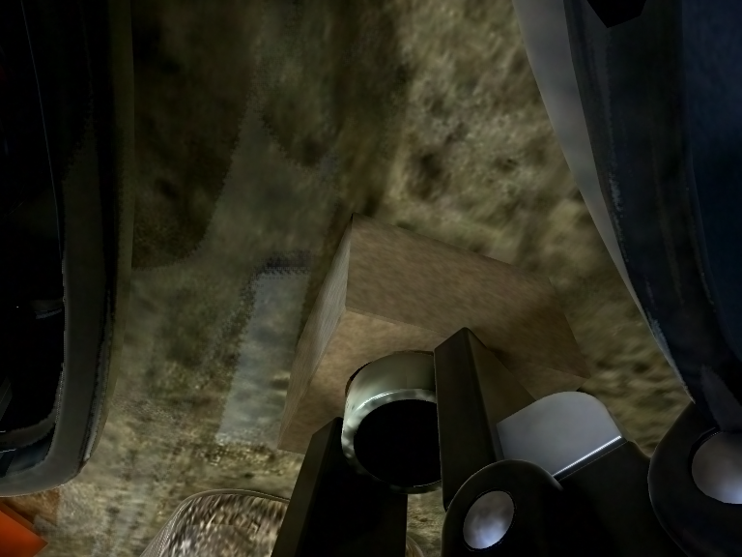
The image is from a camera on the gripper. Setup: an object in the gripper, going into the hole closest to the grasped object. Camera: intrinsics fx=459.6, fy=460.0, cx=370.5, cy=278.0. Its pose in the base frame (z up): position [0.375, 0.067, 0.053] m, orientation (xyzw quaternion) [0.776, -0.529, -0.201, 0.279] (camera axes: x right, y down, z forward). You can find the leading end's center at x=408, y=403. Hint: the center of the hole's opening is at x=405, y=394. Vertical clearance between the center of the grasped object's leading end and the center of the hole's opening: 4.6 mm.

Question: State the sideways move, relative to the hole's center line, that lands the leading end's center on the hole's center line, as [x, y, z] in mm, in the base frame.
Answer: [-3.2, -1.0, 0.0]

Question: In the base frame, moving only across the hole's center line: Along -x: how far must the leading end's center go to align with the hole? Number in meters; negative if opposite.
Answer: 0.0032

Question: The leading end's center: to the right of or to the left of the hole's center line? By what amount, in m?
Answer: Right, 0.0005 m

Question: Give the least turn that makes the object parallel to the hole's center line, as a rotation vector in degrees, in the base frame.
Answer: [7, -14, 0]

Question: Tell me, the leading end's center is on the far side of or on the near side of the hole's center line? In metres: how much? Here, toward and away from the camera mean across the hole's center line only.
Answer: Near side, 0.0033 m

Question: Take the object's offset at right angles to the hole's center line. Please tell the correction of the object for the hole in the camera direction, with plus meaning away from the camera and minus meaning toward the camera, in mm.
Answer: +3.3 mm

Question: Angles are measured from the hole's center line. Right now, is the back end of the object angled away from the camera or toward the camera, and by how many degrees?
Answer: Toward the camera, 16 degrees

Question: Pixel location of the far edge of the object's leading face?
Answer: x=410, y=450

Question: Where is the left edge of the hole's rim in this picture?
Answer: x=345, y=396

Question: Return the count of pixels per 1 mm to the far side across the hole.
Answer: 2.9

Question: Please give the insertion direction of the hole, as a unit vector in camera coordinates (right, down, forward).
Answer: [0.02, -0.64, 0.76]

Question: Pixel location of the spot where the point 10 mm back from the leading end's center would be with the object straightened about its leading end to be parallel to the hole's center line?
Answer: x=410, y=452

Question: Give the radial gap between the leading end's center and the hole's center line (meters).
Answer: 0.0034 m

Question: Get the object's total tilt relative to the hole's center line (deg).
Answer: 16°
